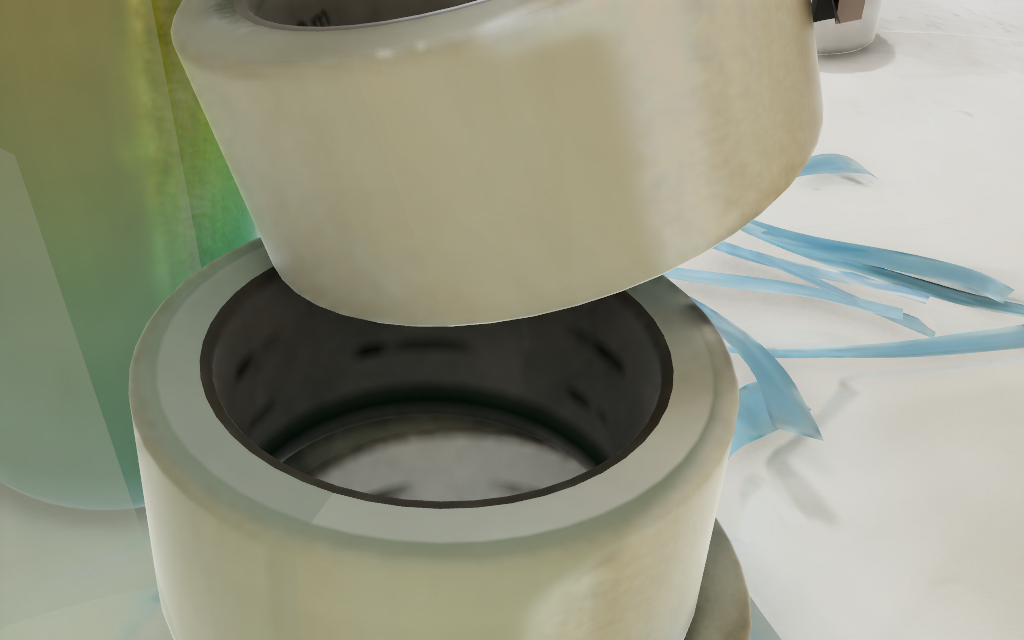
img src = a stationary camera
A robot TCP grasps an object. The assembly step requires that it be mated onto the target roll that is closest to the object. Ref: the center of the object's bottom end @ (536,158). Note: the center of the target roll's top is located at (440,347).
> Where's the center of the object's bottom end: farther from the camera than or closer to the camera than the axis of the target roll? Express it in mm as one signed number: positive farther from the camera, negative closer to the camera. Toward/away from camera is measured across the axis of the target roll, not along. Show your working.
Leading end at (536,158), target roll at (440,347)
Gap along the axis ≈ 20.2 mm
Pushed straight on, it lands at (528,249)
Its miss has a component of 102.8 px farther from the camera
Scale that way ≈ 2.86 px/mm
Offset = 102.8 / 2.86 = 35.9 mm
=> 35.9
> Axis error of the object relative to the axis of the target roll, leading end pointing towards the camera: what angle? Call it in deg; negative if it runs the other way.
-2
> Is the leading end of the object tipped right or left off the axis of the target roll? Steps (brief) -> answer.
Leading end at (536,158)
30 mm back along its center line: (494,11)
If it were straight, that would be at (549,4)
The difference has a component of 53.8 px left
At about 5.64 px/mm, that's 53.8 / 5.64 = 9.5 mm
Its upper end leans asin(9.5 / 30) = 18° that way, so its leading end points right
=> Right
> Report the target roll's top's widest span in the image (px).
611
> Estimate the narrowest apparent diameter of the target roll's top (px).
358
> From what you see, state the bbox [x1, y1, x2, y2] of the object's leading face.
[270, 33, 824, 330]
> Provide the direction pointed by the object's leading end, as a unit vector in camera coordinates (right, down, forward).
[0.26, 0.79, 0.56]
